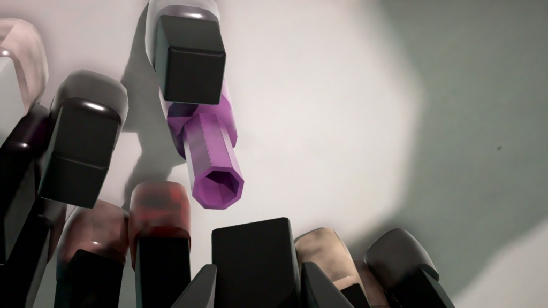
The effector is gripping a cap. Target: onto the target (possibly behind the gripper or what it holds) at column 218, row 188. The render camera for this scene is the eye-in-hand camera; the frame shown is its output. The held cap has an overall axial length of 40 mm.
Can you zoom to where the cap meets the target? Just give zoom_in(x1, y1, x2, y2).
zoom_in(100, 68, 340, 308)
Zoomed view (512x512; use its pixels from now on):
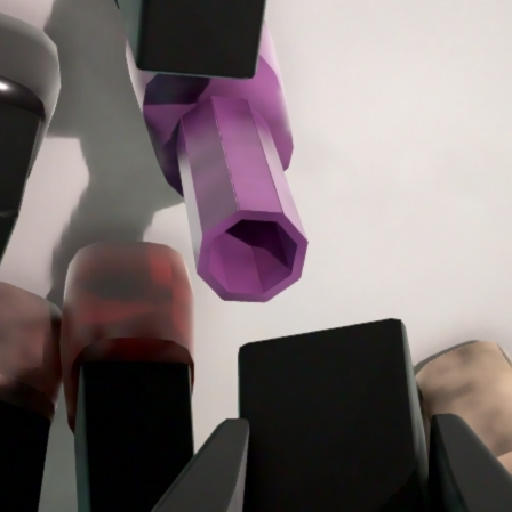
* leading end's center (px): [334, 396]
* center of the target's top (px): [251, 257]
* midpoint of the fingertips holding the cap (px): [341, 460]
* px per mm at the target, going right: 7.6
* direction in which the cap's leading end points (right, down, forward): [-0.07, -0.46, 0.89]
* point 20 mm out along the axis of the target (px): [274, 347]
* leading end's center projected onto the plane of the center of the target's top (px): [301, 292]
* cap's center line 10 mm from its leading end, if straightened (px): [352, 454]
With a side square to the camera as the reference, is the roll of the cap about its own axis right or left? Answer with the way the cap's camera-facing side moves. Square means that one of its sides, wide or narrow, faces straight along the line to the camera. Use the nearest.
left
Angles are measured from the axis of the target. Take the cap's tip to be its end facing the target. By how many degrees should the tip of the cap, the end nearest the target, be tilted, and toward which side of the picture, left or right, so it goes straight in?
9° to the left
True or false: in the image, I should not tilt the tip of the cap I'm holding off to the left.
False
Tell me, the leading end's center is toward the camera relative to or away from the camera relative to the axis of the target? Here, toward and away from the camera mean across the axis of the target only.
away
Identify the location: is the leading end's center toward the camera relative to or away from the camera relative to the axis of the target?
away
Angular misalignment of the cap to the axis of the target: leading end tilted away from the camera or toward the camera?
away
